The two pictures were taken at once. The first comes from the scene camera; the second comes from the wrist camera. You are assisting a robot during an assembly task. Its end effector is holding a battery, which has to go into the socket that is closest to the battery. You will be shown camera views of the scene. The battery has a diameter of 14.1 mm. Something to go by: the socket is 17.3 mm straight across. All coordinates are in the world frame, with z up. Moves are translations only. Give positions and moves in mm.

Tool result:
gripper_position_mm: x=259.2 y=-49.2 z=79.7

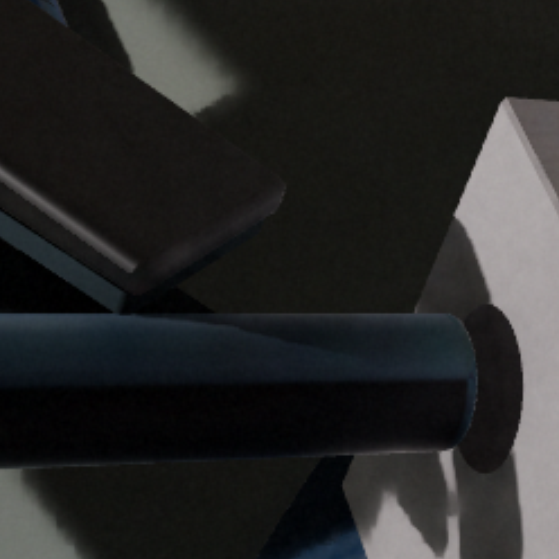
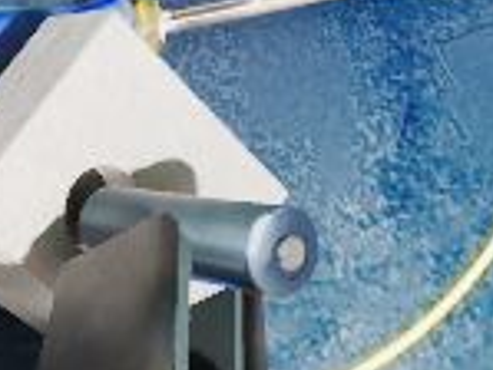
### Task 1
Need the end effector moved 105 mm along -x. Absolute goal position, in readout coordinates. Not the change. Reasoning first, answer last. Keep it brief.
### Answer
Now at x=259.2 y=-49.2 z=79.7
Move by x=-105.0 y=0.0 z=0.0
x: 259.2 - 105.0 = 154.2
y: -49.2 + 0.0 = -49.2
z: 79.7 + 0.0 = 79.7
So: x=154.2 y=-49.2 z=79.7
